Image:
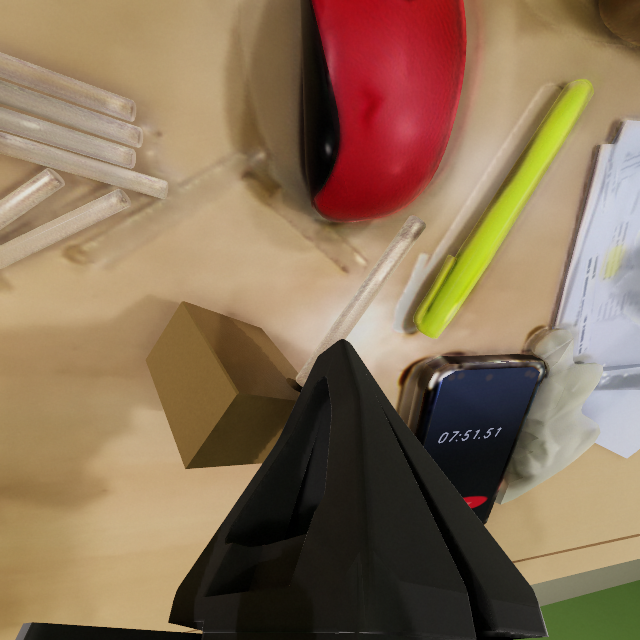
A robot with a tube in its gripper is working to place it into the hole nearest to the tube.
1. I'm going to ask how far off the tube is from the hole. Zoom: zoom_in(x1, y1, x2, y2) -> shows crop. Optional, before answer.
zoom_in(250, 320, 350, 420)
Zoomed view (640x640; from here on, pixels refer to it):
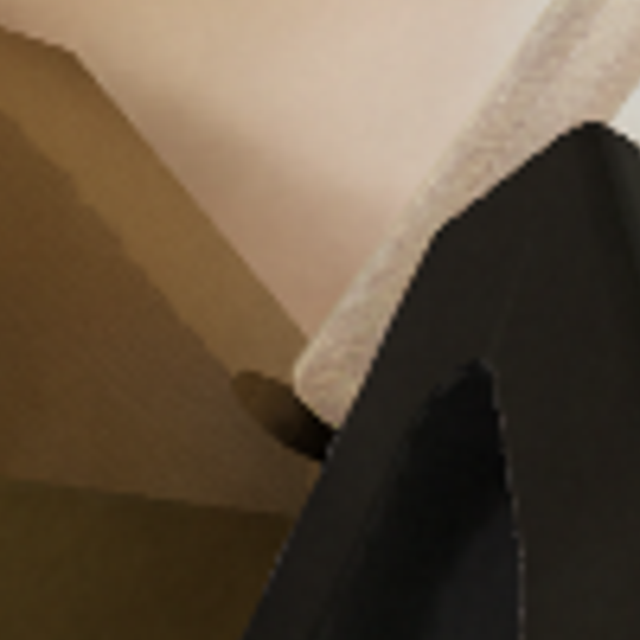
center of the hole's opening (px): (291, 417)
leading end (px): (334, 407)
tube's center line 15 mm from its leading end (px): (479, 204)
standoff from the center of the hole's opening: 2.8 mm
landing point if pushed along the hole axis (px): (307, 444)
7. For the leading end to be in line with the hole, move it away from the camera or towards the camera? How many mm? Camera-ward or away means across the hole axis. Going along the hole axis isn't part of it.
2.0 mm away
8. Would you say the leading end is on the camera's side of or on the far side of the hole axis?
camera's side
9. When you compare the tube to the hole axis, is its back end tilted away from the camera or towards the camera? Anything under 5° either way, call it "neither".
neither
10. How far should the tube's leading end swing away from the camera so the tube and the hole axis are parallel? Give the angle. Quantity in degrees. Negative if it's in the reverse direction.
1
